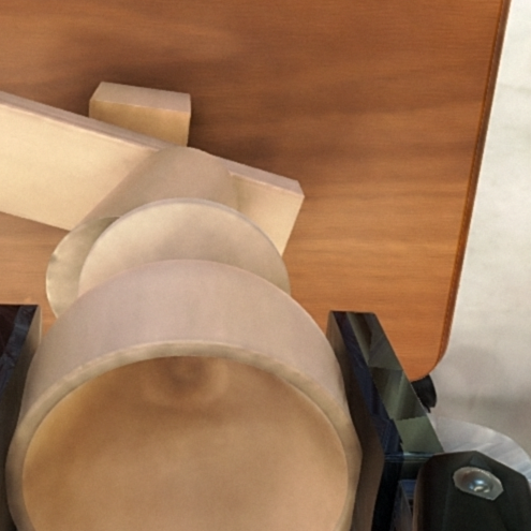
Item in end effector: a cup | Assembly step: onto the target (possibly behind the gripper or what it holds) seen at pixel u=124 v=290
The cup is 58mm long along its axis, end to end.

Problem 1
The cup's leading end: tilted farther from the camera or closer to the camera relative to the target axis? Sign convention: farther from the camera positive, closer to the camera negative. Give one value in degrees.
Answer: -1
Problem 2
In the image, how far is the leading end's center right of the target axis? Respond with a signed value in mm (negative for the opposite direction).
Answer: 12.1
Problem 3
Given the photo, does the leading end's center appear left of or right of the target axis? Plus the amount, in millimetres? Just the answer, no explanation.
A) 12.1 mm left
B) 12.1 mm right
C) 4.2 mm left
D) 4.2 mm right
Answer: B
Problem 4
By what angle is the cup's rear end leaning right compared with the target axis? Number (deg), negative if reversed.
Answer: 1
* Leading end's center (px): (184, 293)
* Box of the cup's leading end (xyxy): [80, 196, 287, 379]
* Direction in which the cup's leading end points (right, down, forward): [-0.04, -0.48, 0.88]
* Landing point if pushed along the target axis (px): (185, 290)
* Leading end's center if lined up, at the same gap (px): (123, 294)
